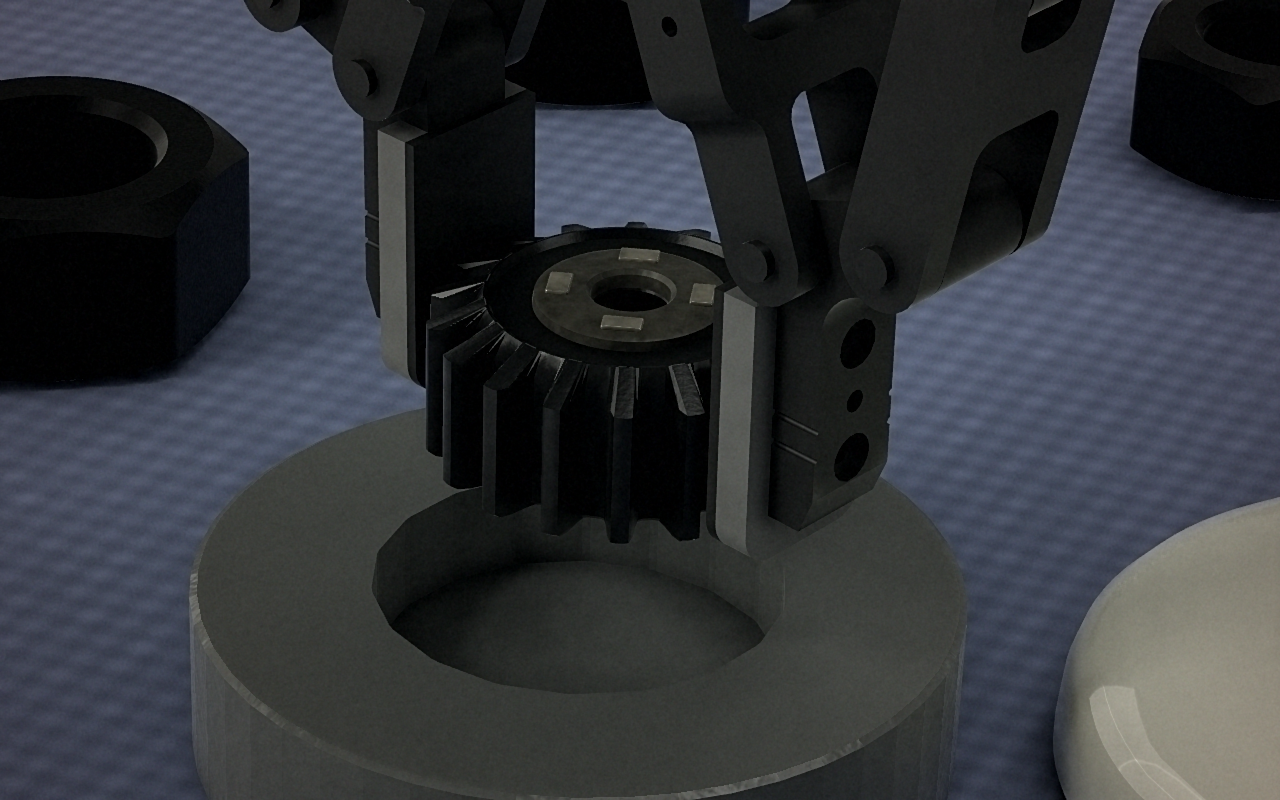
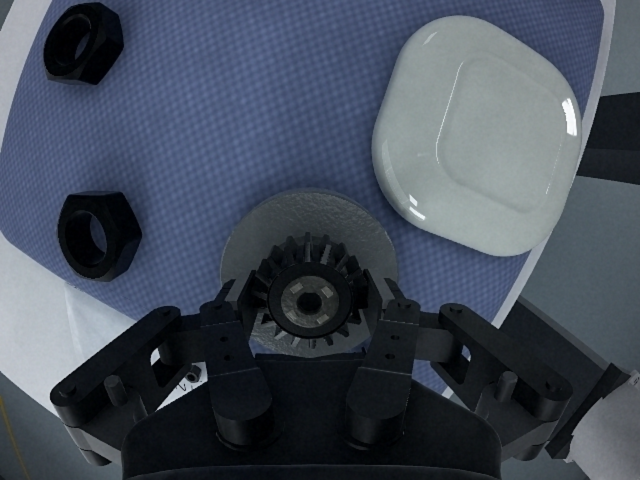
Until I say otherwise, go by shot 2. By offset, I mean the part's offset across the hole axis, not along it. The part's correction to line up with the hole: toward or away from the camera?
Away
